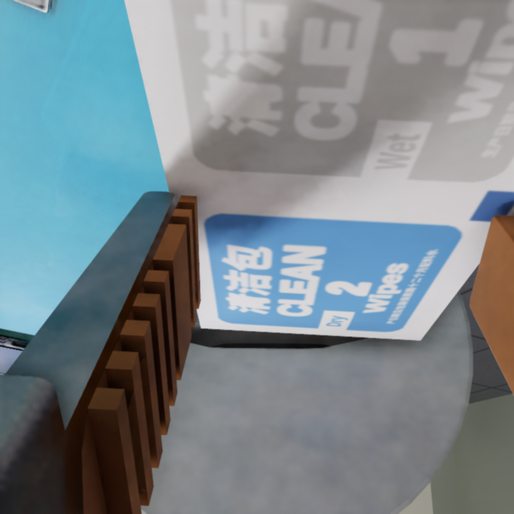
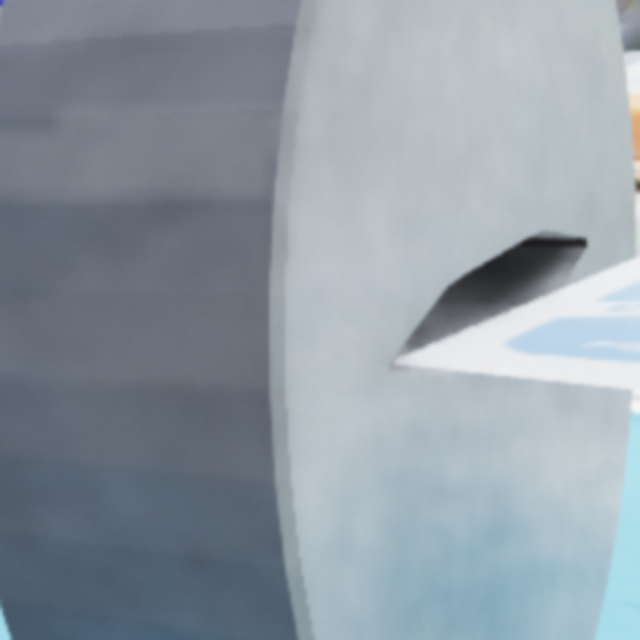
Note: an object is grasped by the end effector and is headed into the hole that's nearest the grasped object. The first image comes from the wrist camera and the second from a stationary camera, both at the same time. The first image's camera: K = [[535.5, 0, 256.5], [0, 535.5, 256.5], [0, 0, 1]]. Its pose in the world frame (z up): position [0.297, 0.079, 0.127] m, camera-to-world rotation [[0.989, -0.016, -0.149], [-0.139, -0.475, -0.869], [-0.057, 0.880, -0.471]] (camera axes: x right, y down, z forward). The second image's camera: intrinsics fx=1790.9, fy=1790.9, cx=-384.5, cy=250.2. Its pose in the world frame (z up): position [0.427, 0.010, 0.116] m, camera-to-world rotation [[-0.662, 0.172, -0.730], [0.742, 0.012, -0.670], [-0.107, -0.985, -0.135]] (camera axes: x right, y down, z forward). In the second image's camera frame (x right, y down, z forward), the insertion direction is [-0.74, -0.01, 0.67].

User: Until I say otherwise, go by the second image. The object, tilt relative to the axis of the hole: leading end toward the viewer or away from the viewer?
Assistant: away
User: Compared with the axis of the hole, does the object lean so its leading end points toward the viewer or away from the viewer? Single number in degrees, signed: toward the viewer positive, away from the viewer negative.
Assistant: -8
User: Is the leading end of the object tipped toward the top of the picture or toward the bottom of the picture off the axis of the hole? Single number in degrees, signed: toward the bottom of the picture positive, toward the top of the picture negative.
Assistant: -3
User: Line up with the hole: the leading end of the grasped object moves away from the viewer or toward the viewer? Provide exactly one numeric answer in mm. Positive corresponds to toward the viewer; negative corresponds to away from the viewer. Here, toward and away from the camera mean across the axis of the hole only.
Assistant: -10
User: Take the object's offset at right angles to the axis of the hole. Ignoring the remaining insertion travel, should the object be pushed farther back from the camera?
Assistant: Yes.
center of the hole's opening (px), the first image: [264, 333]
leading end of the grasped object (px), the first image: [310, 333]
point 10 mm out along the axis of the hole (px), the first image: [258, 316]
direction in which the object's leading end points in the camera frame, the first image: [0.00, 0.49, 0.87]
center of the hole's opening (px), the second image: [501, 297]
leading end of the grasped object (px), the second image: [547, 296]
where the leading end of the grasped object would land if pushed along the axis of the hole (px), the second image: [457, 294]
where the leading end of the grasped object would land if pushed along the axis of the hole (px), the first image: [311, 343]
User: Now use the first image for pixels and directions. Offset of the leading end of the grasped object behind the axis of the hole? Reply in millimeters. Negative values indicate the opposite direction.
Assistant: -5
